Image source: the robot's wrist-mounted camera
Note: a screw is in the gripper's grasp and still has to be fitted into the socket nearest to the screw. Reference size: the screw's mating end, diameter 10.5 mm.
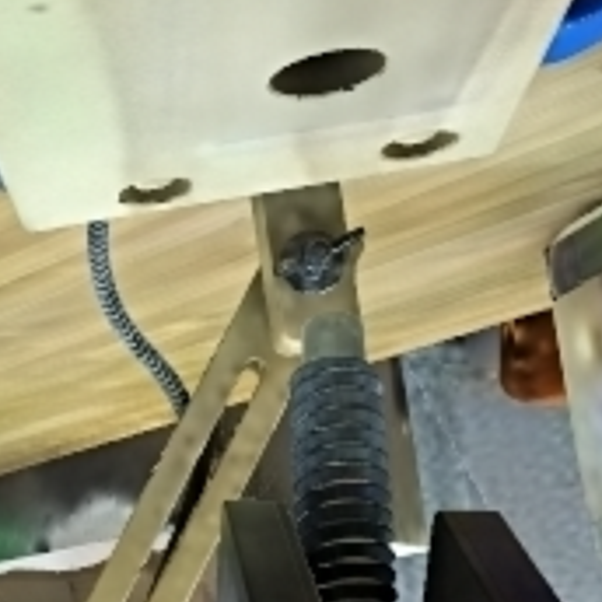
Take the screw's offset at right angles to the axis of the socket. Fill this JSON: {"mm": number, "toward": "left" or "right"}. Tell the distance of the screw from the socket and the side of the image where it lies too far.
{"mm": 4.2, "toward": "left"}
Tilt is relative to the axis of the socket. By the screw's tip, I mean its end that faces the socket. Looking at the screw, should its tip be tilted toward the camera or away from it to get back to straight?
toward
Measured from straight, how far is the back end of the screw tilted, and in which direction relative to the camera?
20.9°, toward the camera
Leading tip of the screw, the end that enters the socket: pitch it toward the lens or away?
Toward the lens
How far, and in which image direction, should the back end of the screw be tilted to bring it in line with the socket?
4.6° to the right
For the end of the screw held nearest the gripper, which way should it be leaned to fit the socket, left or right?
right
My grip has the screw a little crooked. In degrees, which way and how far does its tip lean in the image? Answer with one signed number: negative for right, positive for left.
-4.6°
